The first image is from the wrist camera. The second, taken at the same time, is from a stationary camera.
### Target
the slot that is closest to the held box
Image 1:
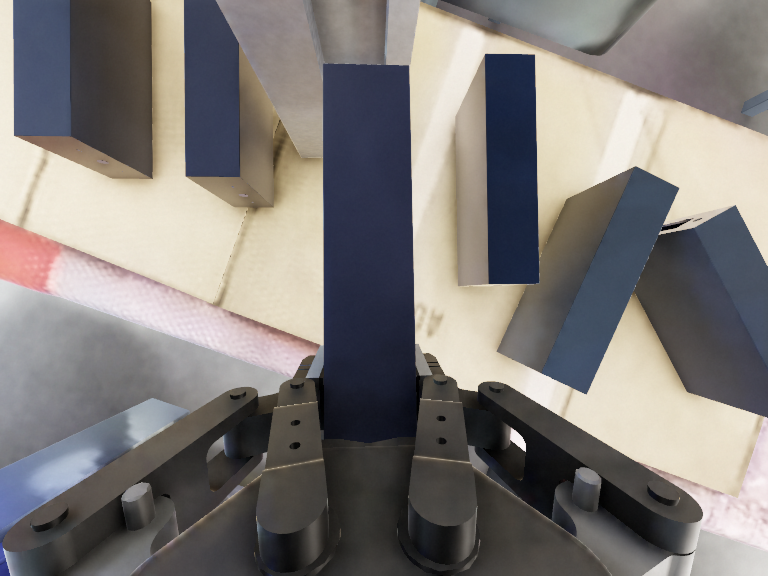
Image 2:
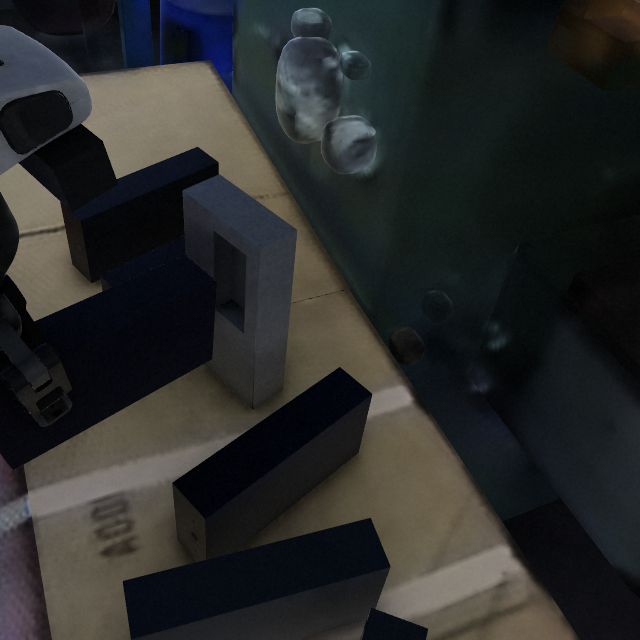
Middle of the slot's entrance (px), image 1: x=351, y=57
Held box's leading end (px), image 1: x=366, y=120
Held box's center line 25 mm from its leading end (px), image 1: x=367, y=168
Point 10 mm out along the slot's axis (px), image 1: x=351, y=76
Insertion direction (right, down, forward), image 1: [-0.02, -1.00, 0.02]
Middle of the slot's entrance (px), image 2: x=229, y=283
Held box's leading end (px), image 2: x=199, y=308
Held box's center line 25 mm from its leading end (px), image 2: x=170, y=323
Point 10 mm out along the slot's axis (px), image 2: x=218, y=289
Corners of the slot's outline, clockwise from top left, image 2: x=213, y=230, x=246, y=255, x=244, y=333, x=214, y=308
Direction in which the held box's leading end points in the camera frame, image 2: [0.71, -0.41, 0.58]
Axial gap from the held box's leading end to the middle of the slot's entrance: 33.1 mm
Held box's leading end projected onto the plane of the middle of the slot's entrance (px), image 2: x=235, y=288
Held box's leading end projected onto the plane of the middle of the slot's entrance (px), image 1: x=365, y=57
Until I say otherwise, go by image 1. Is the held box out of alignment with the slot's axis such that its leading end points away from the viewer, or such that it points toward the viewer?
Away
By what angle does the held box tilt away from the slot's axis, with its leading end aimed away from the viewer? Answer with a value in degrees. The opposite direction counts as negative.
3
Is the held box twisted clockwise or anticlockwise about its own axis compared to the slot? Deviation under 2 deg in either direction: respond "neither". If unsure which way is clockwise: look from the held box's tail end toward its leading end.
neither
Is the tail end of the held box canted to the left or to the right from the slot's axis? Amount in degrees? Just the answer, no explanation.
0 deg
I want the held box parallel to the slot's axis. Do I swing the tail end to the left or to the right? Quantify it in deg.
0 deg
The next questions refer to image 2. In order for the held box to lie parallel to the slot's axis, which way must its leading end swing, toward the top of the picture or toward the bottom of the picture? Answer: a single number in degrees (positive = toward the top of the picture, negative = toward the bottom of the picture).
2
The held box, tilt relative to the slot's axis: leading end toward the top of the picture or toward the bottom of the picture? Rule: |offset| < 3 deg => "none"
none
